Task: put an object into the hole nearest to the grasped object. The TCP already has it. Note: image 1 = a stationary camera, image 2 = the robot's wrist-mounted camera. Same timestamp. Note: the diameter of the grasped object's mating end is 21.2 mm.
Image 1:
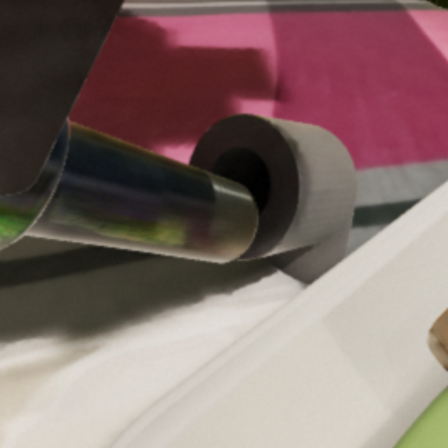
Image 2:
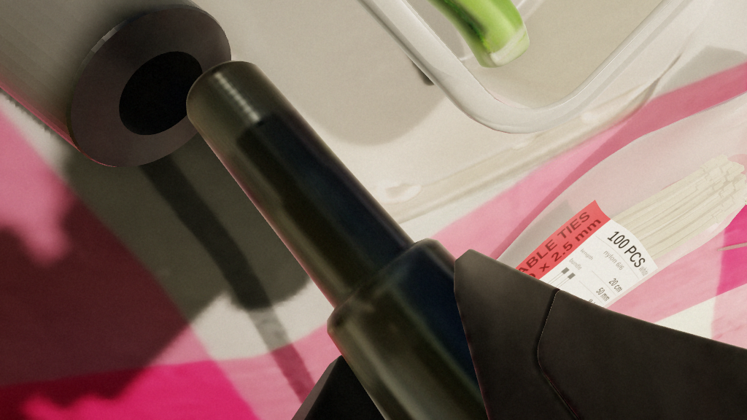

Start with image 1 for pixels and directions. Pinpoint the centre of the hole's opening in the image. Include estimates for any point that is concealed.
x=238, y=185
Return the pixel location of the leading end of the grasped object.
x=229, y=222
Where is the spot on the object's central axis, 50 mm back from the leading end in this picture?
x=60, y=177
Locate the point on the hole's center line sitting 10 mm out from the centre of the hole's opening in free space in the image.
x=215, y=185
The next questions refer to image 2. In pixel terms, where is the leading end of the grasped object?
x=225, y=94
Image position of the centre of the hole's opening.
x=164, y=95
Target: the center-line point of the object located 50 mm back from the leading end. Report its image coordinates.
x=355, y=252
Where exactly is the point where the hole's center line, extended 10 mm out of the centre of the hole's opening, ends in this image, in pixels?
x=198, y=121
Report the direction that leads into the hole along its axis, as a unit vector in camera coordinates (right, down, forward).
[-0.79, -0.61, 0.05]
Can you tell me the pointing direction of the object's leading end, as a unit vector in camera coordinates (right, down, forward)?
[-0.64, -0.74, 0.20]
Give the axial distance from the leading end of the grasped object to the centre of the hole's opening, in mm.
8.2 mm
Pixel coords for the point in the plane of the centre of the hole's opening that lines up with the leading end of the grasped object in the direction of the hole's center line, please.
x=199, y=74
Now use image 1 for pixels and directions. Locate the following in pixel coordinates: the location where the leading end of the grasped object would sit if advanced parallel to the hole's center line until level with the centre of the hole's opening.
x=247, y=219
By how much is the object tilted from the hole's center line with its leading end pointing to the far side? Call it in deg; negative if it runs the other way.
-2
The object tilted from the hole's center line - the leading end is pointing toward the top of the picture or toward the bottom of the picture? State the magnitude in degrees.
Down, 14 degrees
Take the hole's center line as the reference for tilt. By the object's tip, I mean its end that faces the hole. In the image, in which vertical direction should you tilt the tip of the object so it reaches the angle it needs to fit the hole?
Up
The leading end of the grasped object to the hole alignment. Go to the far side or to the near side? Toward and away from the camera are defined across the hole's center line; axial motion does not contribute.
Far side
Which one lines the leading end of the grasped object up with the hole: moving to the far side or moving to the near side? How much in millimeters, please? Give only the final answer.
Far side, 2.5 mm
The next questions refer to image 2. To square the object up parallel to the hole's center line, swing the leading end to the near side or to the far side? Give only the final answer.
Near side
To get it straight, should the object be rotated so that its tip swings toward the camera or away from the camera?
Toward the camera
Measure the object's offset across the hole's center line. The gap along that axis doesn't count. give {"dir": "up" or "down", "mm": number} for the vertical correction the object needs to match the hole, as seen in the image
{"dir": "down", "mm": 9.0}
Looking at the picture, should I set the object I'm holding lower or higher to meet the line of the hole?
lower
